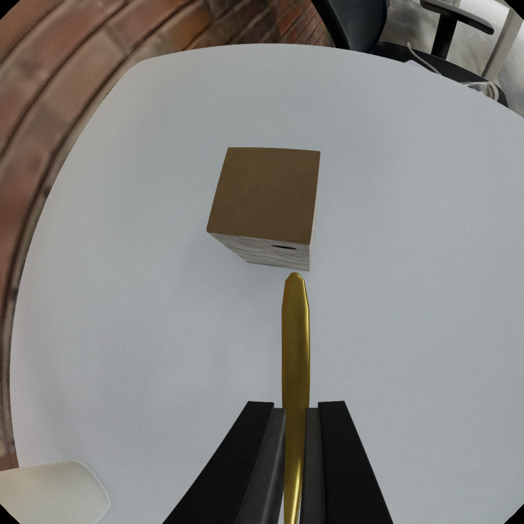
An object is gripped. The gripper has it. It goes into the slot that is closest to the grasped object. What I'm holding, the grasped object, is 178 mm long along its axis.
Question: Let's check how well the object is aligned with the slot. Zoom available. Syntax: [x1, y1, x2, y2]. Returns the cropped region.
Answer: [210, 170, 410, 370]
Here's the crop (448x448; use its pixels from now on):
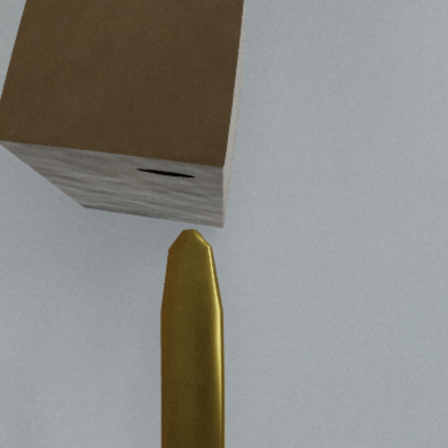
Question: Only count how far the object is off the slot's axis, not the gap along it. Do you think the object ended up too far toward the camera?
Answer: Yes
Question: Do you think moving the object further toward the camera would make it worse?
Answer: Yes
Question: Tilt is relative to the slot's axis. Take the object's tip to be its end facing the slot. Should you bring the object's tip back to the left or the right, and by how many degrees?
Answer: The right, 11°
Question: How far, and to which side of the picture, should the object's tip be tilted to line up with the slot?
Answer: 11° to the right
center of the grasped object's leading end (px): x=189, y=230
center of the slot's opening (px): x=165, y=173
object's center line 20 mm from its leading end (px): x=193, y=411
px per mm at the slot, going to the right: 8.0
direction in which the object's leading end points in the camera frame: [-0.01, -0.98, 0.21]
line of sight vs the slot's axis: 77°
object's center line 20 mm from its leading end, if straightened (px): x=158, y=408
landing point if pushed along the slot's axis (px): x=199, y=166
